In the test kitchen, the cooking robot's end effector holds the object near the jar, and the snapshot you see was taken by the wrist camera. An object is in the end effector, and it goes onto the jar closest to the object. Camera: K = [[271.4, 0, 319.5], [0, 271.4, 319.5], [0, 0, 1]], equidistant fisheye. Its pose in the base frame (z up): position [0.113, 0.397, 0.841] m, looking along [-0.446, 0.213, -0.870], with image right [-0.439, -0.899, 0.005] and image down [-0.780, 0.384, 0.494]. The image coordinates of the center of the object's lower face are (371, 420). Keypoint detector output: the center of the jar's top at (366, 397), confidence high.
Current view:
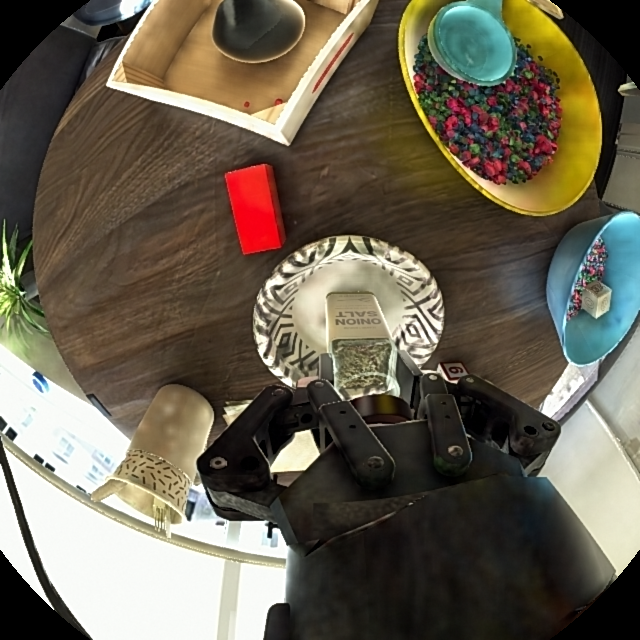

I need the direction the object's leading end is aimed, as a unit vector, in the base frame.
[0.06, -0.04, -1.00]
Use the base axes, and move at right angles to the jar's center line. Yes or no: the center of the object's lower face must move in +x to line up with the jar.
Yes
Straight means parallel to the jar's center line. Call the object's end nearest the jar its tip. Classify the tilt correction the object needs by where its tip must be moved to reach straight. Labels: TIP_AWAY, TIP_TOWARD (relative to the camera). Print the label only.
TIP_AWAY
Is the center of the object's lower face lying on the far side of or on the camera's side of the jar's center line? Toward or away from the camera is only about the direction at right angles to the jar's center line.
Far side
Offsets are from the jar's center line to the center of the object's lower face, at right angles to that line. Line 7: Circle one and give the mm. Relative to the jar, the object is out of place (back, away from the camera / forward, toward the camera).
Back, away from the camera, 3 mm
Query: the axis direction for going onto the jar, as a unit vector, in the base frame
[0.00, 0.00, -1.00]
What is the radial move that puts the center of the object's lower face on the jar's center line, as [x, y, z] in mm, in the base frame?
[3.0, -0.6, 0.0]
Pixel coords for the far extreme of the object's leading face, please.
(374, 439)
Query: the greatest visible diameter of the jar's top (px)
68 px
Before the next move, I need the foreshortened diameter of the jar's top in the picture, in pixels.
46 px
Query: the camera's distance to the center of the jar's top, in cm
15.6 cm
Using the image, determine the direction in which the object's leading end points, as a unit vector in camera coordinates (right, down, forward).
[0.01, -0.56, 0.83]
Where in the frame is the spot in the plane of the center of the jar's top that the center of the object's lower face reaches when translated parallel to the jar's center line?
(367, 401)
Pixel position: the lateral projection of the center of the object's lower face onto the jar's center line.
(370, 416)
